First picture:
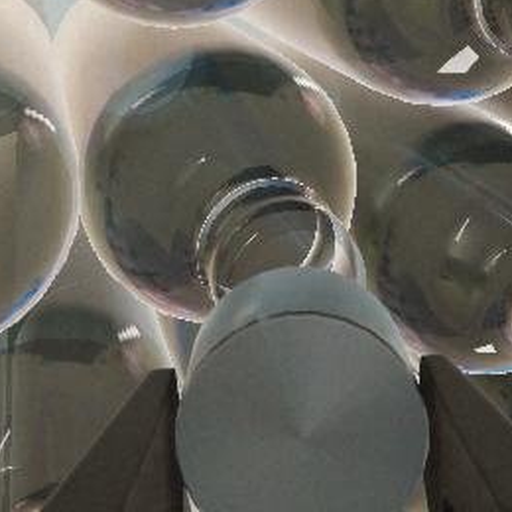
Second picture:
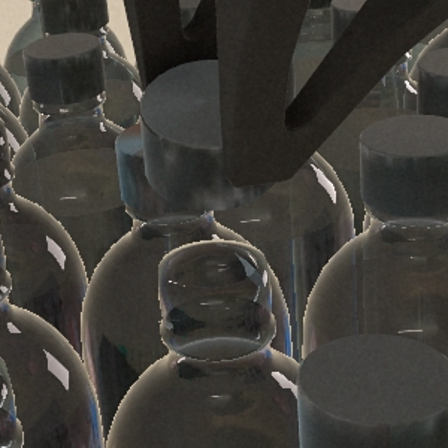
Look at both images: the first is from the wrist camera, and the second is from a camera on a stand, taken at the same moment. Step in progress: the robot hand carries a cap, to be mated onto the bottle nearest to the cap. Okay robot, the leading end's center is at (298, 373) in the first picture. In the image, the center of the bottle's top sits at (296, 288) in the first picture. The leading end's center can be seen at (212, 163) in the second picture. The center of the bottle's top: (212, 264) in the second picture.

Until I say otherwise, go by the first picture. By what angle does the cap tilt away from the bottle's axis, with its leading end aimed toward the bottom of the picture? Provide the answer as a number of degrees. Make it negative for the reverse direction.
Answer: 7
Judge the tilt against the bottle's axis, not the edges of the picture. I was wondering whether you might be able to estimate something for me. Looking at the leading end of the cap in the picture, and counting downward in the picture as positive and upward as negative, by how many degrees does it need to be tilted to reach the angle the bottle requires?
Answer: -7°
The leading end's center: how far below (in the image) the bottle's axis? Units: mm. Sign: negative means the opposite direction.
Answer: -2.7
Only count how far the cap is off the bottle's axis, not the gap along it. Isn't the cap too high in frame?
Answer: Yes
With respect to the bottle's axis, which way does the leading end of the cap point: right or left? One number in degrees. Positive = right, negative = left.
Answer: 16
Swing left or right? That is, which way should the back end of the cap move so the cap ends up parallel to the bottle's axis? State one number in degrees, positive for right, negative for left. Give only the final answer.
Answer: 16
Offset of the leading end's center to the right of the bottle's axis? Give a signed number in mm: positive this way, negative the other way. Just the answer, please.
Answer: -8.9
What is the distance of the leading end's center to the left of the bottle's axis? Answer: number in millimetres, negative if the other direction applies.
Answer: 8.9
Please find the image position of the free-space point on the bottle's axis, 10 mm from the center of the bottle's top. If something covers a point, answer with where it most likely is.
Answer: (316, 316)
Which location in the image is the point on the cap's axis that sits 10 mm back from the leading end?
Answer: (300, 410)
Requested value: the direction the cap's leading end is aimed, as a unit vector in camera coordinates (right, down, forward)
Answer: [-0.02, -0.04, 1.00]
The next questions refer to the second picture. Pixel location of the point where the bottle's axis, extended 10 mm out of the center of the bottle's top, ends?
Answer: (208, 225)
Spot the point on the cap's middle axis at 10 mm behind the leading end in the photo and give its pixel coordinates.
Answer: (210, 127)
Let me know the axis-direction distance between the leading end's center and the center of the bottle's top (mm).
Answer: 29.2
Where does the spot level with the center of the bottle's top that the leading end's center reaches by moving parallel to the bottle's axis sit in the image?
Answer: (222, 284)
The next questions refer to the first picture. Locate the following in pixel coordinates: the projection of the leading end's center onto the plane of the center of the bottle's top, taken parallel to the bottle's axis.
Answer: (243, 280)
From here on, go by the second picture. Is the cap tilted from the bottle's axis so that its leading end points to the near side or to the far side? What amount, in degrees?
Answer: 18° to the far side
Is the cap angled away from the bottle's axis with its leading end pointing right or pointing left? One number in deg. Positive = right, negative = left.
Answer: -1
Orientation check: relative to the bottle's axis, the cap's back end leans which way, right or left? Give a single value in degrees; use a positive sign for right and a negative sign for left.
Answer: 1
